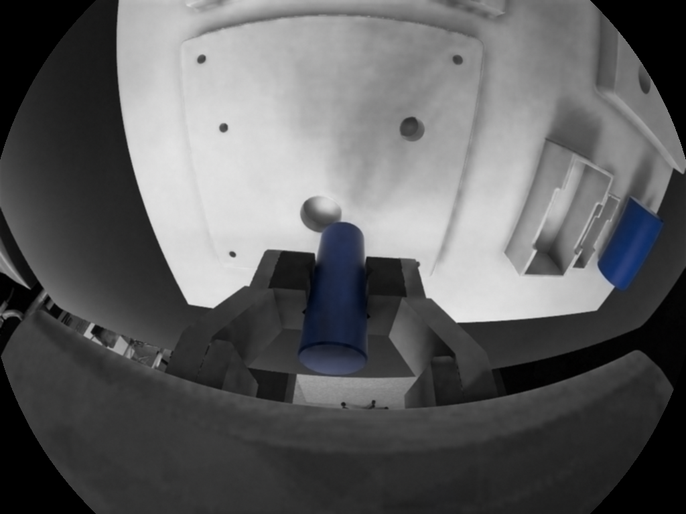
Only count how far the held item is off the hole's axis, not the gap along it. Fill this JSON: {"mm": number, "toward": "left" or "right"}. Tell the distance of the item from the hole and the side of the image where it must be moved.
{"mm": 10, "toward": "left"}
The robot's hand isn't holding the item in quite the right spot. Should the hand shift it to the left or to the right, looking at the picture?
It should shift it to the left.
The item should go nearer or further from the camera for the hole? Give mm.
Nearer, 2 mm.
